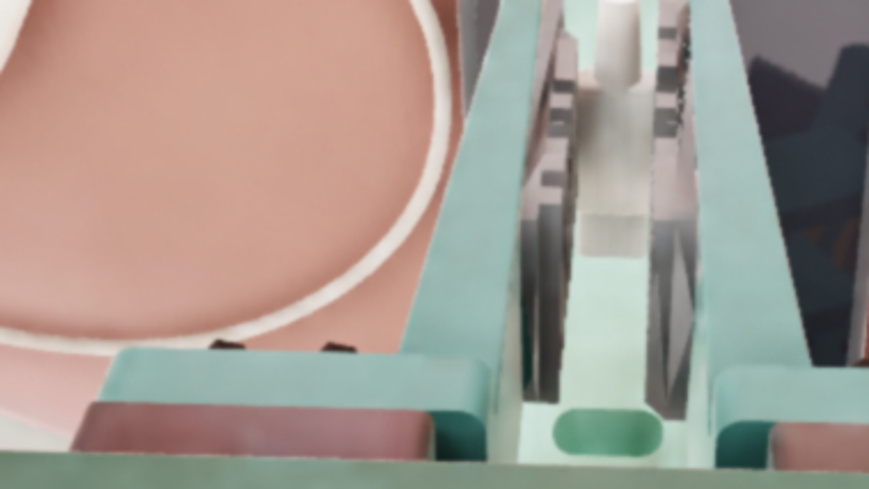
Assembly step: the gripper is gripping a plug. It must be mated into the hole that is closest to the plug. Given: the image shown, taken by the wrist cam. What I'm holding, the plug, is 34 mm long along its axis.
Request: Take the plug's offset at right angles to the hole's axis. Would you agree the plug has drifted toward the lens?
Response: No
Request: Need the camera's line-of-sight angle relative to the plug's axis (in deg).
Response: 56
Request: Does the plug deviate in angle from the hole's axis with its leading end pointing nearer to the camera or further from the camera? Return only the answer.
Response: nearer
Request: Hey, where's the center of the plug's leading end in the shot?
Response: (612, 253)
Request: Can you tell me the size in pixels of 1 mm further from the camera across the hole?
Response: 5.6
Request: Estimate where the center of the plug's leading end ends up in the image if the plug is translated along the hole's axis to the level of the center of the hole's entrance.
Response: (611, 385)
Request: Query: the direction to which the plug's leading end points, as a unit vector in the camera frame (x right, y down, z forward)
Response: [-0.03, 0.85, 0.53]
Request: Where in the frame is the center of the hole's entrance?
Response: (608, 432)
